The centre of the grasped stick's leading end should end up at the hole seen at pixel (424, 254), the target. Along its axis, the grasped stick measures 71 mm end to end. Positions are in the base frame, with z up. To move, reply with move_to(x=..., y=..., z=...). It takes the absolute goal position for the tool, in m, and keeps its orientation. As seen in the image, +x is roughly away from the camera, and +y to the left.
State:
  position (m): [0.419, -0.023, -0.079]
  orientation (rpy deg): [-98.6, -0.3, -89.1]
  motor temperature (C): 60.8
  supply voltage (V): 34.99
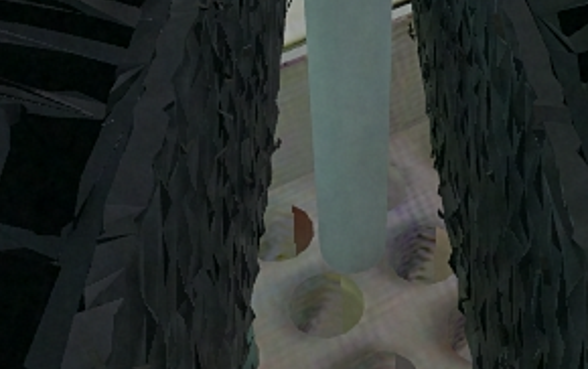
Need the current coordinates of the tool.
[0.419, -0.023, -0.079]

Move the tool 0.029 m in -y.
move_to(x=0.419, y=-0.052, z=-0.079)
